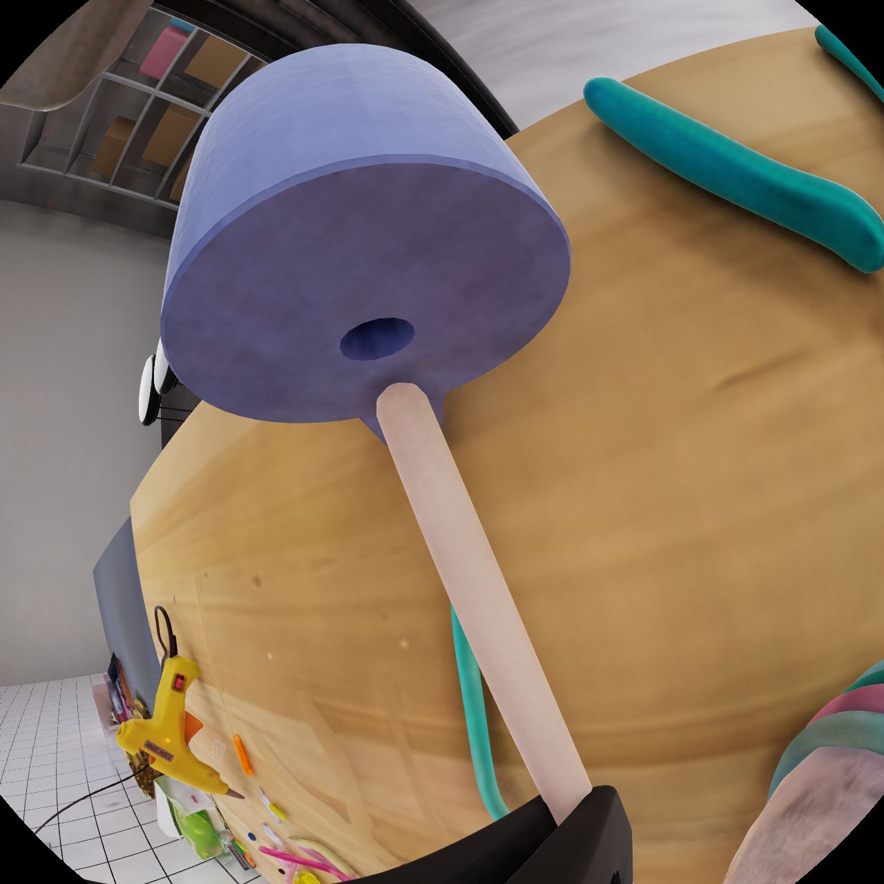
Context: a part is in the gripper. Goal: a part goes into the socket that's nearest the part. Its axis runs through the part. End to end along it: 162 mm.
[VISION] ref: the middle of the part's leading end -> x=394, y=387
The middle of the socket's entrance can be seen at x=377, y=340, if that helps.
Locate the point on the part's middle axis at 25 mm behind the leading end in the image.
x=462, y=551
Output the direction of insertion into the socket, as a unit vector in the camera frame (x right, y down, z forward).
[-0.28, -0.93, 0.25]
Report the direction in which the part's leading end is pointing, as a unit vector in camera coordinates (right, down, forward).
[-0.39, -0.89, 0.23]
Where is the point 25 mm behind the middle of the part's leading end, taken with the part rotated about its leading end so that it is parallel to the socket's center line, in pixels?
x=441, y=558
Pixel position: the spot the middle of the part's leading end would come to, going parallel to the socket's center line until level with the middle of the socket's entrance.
x=389, y=370
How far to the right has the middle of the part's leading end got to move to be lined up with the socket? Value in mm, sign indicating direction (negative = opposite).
-0.6
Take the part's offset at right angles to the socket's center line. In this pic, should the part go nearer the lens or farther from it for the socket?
Nearer
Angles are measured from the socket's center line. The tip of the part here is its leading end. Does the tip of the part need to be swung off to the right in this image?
Yes.
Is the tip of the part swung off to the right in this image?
No.
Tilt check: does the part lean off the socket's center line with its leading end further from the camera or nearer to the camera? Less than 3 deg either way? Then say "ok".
ok
